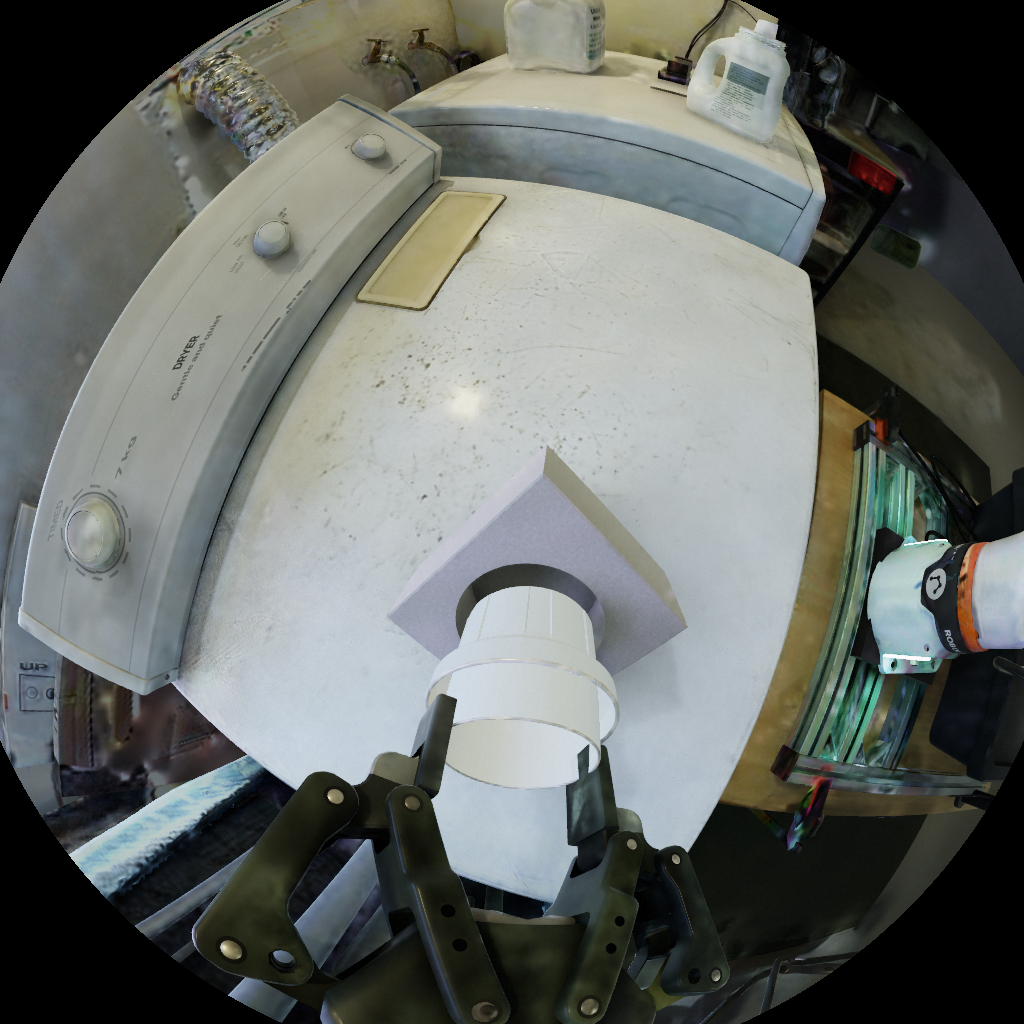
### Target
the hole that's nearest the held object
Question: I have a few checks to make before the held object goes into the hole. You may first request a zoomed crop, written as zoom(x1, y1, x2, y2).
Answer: zoom(310, 480, 680, 850)
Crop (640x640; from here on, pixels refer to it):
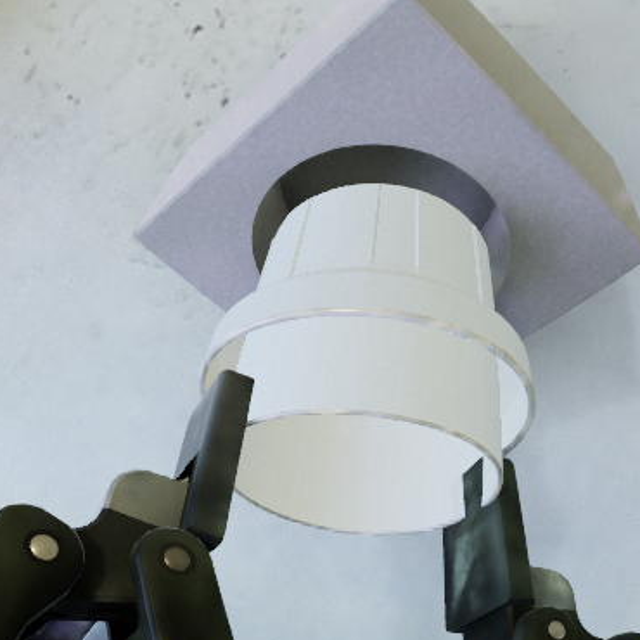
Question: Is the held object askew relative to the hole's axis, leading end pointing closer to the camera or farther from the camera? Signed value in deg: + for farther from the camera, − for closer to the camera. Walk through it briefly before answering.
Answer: If it were straight, the held object would be seen about 40° from end-on
It's seen about 45° from end-on
Its rear end leans 45 - 40 = 5° farther from the camera, so its leading end points closer to the camera
Final answer: -5
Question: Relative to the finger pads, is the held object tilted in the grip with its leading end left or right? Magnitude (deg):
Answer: 1° right
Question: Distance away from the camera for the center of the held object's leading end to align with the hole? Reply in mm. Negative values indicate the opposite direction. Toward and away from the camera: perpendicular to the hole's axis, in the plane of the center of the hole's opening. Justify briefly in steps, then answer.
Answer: Leading end at [379, 265], hole at [379, 257]
Gap along the axis ≈ 7.8 mm
Pushed straight in, it lands at [381, 247]
Its miss has a component of 9.8 px closer to the camera
Scale that way ≈ 2.77 px/mm
Offset = 9.8 / 2.77 = 3.5 mm
Final answer: 3.5
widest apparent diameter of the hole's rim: 259 px
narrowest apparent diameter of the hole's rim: 199 px
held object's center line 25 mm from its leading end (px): [372, 337]
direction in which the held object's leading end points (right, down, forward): [0.10, -0.46, 0.88]
